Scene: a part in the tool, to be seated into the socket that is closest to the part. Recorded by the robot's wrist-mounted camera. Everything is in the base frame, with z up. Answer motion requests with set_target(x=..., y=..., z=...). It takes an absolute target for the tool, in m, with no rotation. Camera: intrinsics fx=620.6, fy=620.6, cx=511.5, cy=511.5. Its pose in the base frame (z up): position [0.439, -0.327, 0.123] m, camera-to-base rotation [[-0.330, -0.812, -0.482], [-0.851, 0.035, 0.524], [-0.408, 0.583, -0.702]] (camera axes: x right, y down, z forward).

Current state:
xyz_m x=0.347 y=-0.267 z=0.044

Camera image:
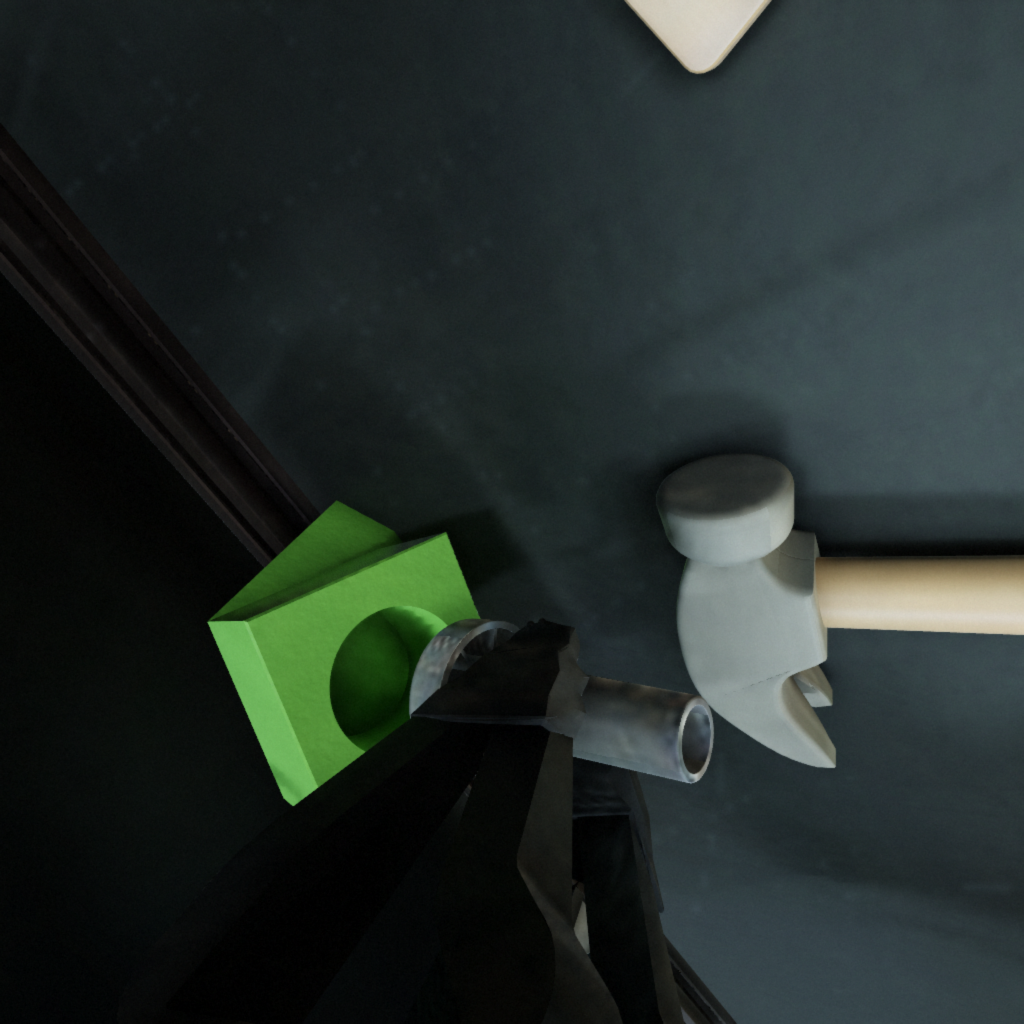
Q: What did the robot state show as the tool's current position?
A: x=0.347 y=-0.267 z=0.044
